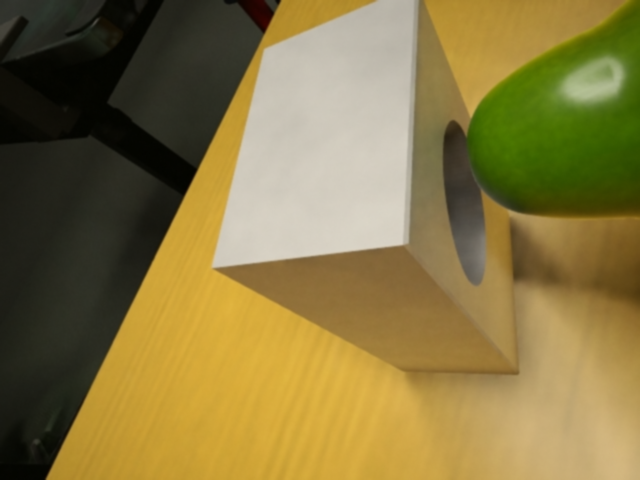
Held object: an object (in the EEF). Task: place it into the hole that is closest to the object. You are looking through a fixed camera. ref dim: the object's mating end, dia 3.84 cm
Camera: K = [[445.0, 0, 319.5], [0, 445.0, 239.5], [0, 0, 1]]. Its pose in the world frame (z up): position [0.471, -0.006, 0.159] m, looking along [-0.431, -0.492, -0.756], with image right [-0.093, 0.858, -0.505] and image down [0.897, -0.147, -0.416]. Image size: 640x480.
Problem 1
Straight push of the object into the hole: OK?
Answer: No. Swing the object's rear end 3 degrees down in the image and 5 degrees towards the camera, pivoting on its leading end. Shift the object 9.5 mm down in the image and 5.6 mm away from the camera. Then push it straight in.

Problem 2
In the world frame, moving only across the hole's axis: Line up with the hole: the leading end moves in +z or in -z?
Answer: -z

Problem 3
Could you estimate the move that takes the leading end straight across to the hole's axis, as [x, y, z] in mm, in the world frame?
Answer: [4.9, -0.1, -9.8]

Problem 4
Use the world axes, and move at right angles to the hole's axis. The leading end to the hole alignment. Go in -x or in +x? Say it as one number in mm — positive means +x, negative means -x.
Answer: 4.9

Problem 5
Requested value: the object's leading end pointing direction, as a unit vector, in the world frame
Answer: [0.06, -1.00, 0.05]

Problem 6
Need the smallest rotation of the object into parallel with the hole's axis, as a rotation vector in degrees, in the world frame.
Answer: [3, 0, -5]
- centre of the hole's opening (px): x=467, y=203
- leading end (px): x=470, y=160
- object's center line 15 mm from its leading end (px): x=544, y=141
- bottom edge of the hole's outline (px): x=480, y=284
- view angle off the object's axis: 85 degrees
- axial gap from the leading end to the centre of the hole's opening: 3.2 mm
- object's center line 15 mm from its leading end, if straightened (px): x=545, y=145
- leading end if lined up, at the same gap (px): x=481, y=200
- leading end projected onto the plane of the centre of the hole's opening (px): x=455, y=163
